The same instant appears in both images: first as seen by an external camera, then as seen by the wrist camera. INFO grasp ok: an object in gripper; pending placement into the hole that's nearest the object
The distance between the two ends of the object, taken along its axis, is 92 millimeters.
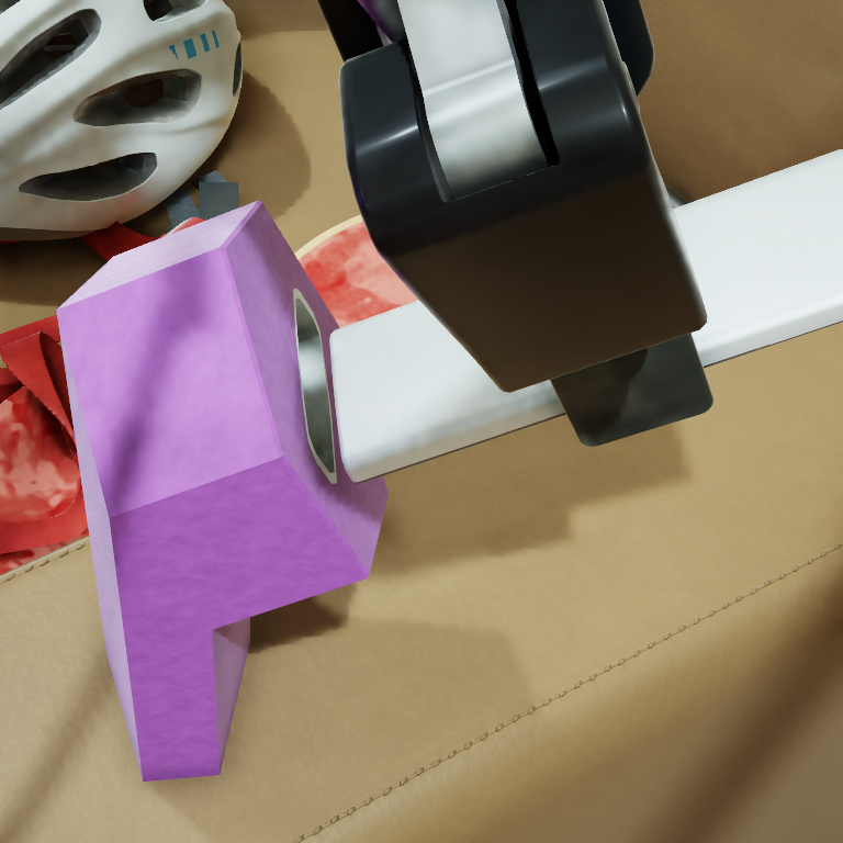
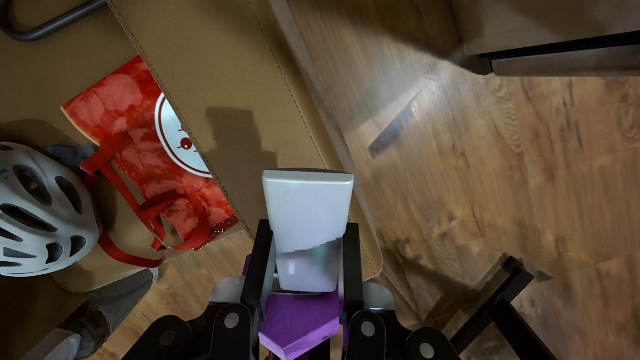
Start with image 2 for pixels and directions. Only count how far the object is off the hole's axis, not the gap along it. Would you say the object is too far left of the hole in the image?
No
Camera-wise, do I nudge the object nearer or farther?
farther
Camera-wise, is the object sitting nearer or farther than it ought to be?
nearer
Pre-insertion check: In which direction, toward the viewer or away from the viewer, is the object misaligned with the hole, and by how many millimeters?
Toward the viewer, 5.4 mm
